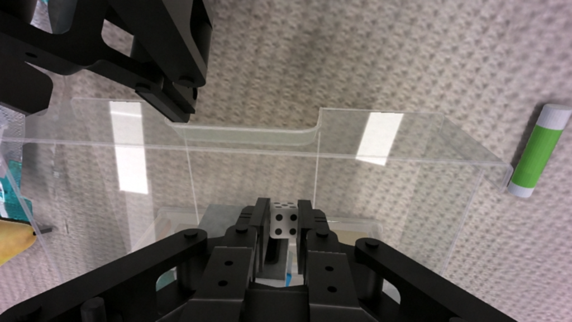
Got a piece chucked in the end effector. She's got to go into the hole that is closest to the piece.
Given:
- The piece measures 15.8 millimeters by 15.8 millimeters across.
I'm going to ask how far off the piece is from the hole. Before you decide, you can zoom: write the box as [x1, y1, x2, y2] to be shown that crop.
[190, 180, 330, 320]
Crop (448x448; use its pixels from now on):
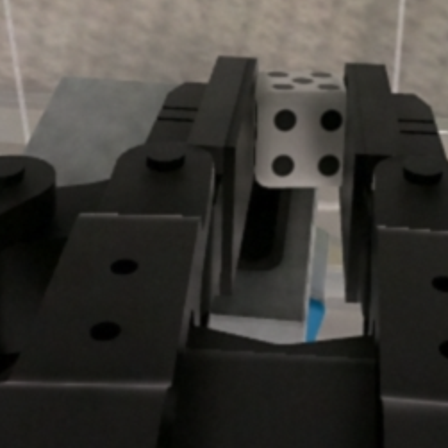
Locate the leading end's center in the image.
(298, 172)
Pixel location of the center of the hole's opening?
(216, 209)
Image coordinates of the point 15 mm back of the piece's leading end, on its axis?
(302, 85)
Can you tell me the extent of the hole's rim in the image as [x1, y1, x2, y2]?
[141, 163, 283, 262]
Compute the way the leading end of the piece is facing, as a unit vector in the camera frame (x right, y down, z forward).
[-0.05, 0.99, 0.12]
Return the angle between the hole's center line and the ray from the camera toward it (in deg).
46 degrees
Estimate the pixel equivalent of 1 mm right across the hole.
6.0
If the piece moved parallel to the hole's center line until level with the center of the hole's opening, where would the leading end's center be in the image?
(297, 198)
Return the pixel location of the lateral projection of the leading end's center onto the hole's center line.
(215, 184)
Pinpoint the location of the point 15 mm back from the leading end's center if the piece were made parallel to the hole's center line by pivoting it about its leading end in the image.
(300, 100)
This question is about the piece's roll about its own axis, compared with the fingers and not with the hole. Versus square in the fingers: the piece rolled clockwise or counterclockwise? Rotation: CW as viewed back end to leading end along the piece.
Counterclockwise
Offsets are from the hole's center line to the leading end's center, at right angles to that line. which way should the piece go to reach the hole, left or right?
left
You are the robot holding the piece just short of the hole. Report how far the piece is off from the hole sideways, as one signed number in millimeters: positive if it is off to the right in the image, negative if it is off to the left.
+13.6 mm
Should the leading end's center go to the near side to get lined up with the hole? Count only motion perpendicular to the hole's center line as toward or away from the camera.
Yes
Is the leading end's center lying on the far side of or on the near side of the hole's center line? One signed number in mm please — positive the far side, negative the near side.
+2.5
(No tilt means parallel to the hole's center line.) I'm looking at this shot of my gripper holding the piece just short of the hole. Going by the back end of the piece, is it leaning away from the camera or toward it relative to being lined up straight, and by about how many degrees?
Away from the camera, 21°
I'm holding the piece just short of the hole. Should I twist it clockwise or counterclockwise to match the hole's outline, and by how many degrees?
Clockwise, 12 degrees.
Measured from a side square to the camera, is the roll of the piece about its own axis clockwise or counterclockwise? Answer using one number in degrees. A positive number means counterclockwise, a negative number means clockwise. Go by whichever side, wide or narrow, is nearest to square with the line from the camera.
+9
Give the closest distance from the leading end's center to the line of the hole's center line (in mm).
13.9 mm
